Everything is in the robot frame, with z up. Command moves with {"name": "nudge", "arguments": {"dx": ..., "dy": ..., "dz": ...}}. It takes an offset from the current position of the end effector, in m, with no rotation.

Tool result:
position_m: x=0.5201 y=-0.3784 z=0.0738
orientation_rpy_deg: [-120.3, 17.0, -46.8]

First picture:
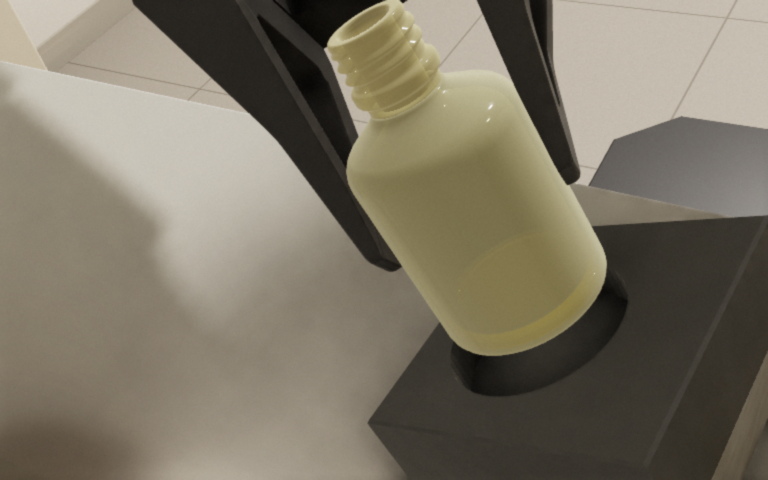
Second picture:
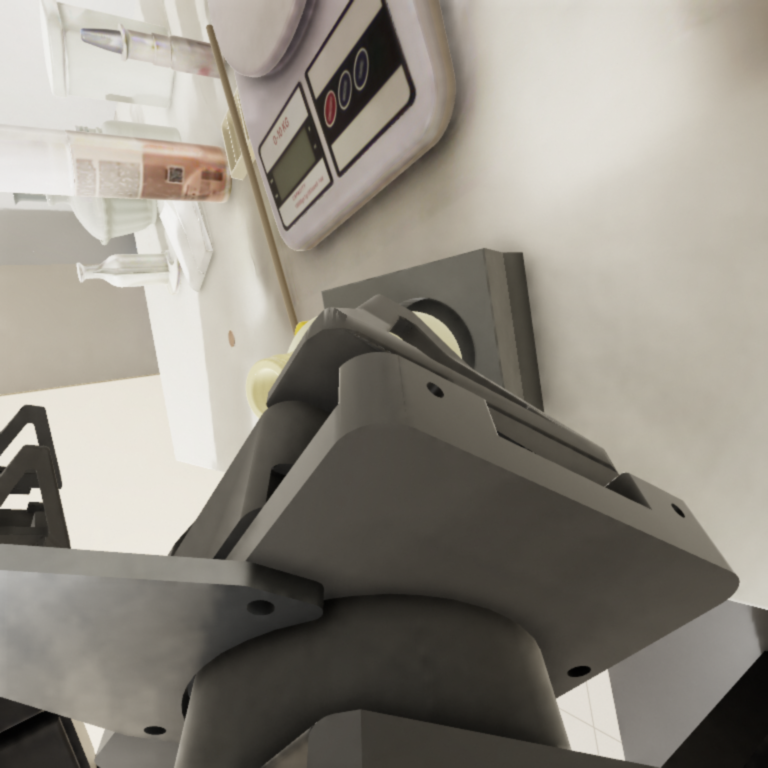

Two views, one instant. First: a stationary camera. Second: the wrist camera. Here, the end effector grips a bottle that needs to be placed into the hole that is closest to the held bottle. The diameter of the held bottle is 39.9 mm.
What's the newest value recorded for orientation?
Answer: [-120.3, 17.0, -46.8]
